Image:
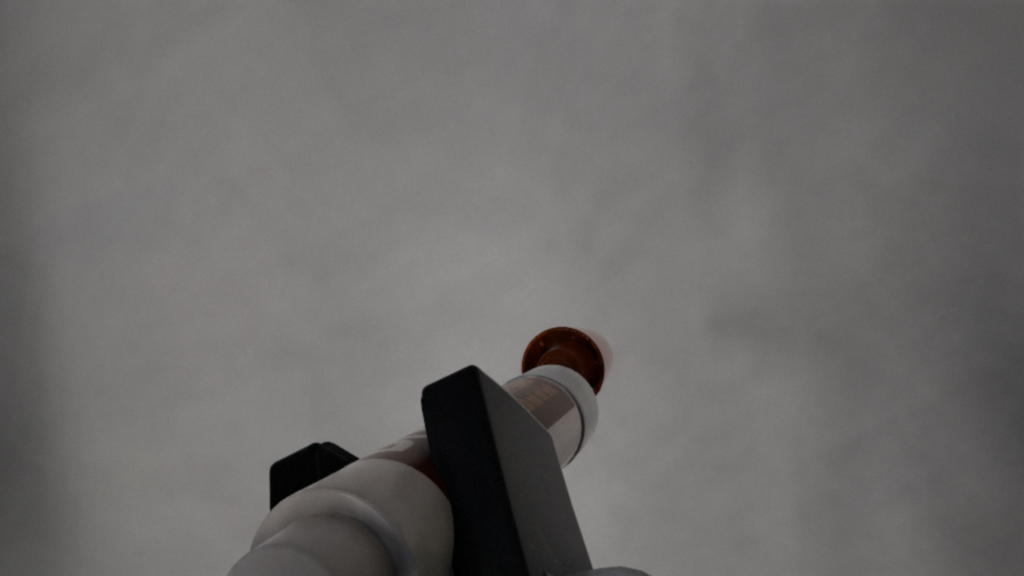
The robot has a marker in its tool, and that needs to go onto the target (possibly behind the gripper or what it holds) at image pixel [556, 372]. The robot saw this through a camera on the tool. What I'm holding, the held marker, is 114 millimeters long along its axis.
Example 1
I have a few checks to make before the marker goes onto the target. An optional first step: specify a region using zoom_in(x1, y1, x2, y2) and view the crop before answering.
zoom_in(450, 270, 650, 470)
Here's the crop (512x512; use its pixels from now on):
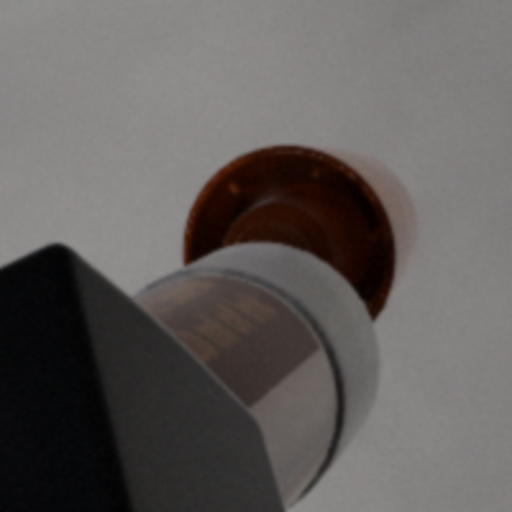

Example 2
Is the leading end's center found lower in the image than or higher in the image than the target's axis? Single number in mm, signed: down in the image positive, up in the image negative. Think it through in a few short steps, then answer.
Leading end at [264, 359], target at [272, 261]
Gap along the axis ≈ 10.0 mm
Pushed straight on, it lands at [291, 340]
Its miss has a component of 78.9 px down in the image
Scale that way ≈ 12.45 px/mm
Offset = 78.9 / 12.45 = 6.3 mm
So: 6.3

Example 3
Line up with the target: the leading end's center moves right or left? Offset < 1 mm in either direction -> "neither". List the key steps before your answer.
Leading end at [264, 359], target at [272, 261]
Gap along the axis ≈ 10.0 mm
Pushed straight on, it lands at [291, 340]
Its miss has a component of 18.6 px right
Scale that way ≈ 12.21 px/mm
Offset = 18.6 / 12.21 = 1.5 mm
So: left

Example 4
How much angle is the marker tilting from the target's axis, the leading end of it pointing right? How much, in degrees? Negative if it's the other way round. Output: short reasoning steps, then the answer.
Leading end at [264, 359]
10 mm back along its center line: [234, 382]
If it were straight, that would be at [233, 381]
The difference has a component of 1.0 px right
At about 13.67 px/mm, that's 1.0 / 13.67 = 0.1 mm
Its tail end leans asin(0.1 / 10) = 1° that way, so its leading end points left
So: -1
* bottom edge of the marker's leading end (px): [264, 477]
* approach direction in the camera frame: [0.27, -0.01, 0.96]
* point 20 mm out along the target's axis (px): [212, 291]
